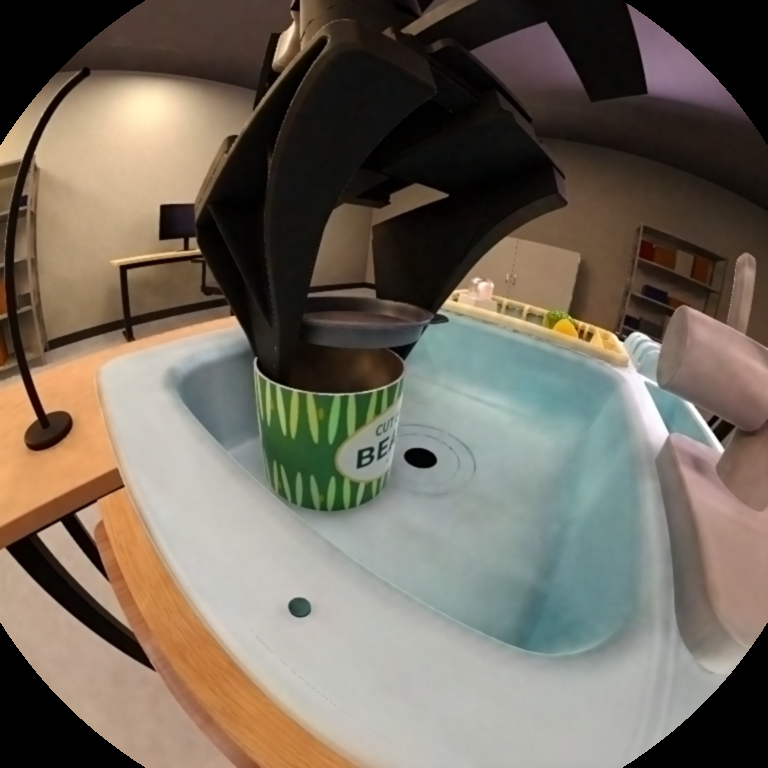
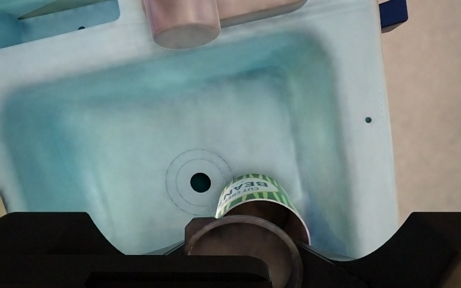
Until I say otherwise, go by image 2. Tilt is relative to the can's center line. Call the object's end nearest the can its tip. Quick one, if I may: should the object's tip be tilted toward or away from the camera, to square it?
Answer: Away

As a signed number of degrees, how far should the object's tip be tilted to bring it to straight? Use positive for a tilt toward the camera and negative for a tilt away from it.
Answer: -3°

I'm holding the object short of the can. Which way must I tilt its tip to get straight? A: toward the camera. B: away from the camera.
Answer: B

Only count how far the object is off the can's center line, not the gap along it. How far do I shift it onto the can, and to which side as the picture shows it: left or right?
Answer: 12.4 mm to the right

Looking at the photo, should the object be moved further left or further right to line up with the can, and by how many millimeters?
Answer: Further right, 12.4 mm

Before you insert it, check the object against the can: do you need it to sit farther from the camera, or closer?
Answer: Closer
